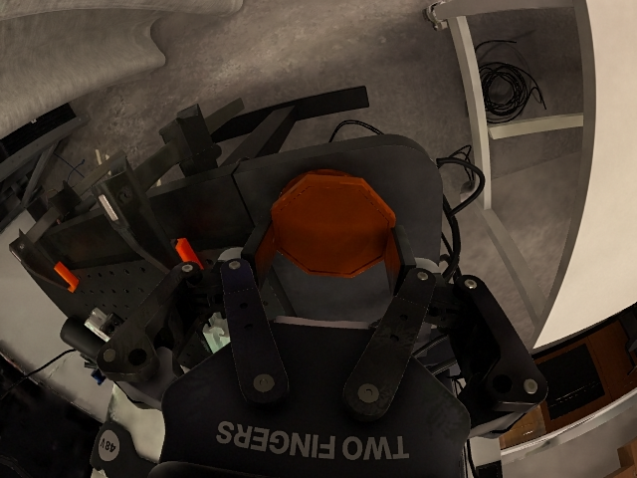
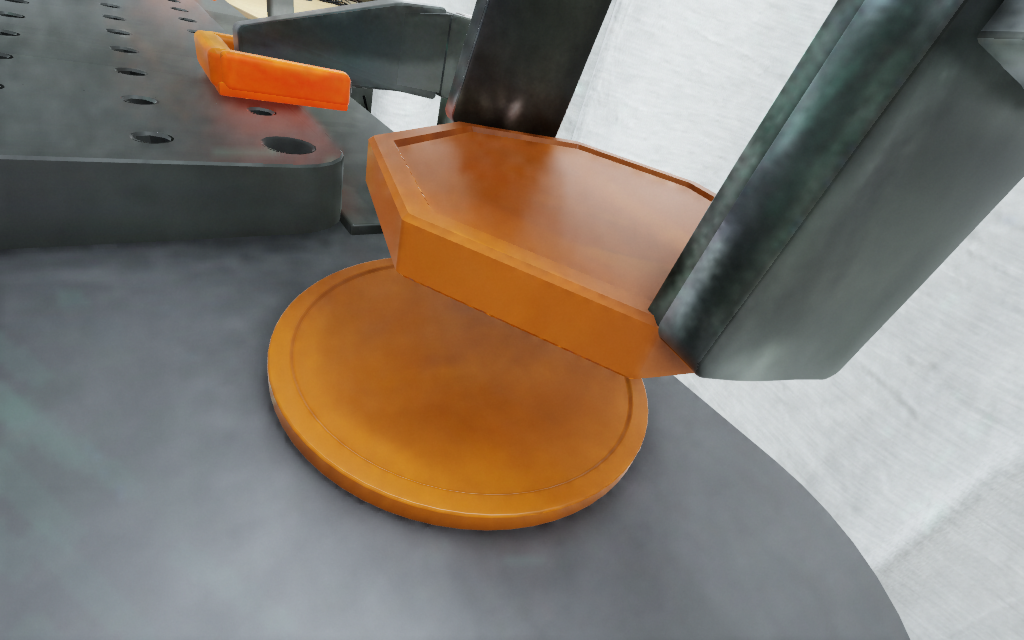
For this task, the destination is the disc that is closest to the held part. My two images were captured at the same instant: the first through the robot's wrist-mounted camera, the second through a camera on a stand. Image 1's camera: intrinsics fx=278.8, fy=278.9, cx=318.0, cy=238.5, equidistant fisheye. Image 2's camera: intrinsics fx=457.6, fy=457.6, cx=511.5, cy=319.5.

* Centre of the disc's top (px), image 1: (326, 218)
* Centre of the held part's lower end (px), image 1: (332, 227)
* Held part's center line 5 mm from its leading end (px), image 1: (332, 233)
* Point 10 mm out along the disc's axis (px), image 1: (325, 227)
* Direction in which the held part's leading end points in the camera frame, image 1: [0.09, -0.63, 0.77]
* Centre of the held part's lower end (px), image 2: (585, 235)
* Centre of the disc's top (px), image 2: (473, 346)
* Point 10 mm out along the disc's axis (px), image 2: (485, 300)
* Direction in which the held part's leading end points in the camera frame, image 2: [-0.24, 0.81, 0.54]
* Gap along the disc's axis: 25.2 mm
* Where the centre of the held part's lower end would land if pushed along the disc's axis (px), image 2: (540, 358)
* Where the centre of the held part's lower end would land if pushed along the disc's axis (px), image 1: (334, 203)
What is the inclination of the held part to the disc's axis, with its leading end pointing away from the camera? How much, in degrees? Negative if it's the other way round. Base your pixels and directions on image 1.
0
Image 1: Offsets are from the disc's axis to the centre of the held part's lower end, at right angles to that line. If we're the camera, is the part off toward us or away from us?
toward us
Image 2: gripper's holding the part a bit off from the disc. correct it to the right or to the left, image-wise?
to the left
